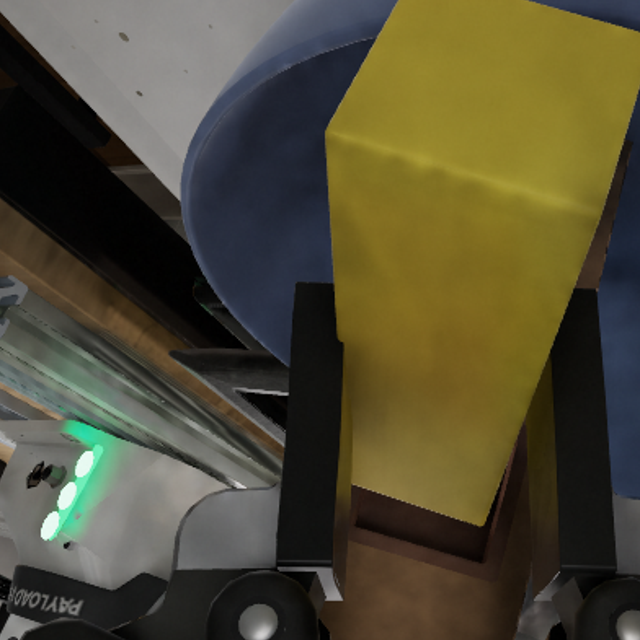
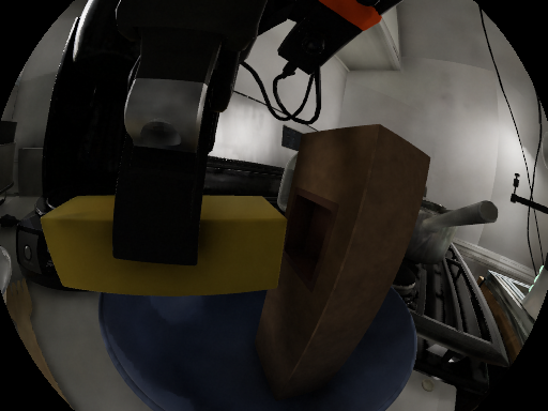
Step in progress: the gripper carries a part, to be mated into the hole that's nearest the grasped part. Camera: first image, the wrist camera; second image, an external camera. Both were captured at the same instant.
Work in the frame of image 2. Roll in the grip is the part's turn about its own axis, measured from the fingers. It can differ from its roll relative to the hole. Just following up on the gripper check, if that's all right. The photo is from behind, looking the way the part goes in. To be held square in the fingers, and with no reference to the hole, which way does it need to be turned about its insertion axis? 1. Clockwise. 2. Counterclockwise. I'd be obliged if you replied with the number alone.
2
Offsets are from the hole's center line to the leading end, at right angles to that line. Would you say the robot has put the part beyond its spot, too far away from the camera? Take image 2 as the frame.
No
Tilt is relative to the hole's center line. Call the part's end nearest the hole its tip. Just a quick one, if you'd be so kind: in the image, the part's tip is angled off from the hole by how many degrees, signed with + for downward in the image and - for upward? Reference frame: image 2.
-7°
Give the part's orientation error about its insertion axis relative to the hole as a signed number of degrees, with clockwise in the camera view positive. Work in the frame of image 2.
3°
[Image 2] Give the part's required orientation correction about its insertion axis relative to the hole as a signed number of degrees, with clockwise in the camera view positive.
-3°
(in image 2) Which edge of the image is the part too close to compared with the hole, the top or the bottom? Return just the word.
bottom
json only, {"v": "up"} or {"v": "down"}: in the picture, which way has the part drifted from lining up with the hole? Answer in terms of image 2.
{"v": "down"}
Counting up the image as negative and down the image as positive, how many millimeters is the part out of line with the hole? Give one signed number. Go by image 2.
+2.6 mm
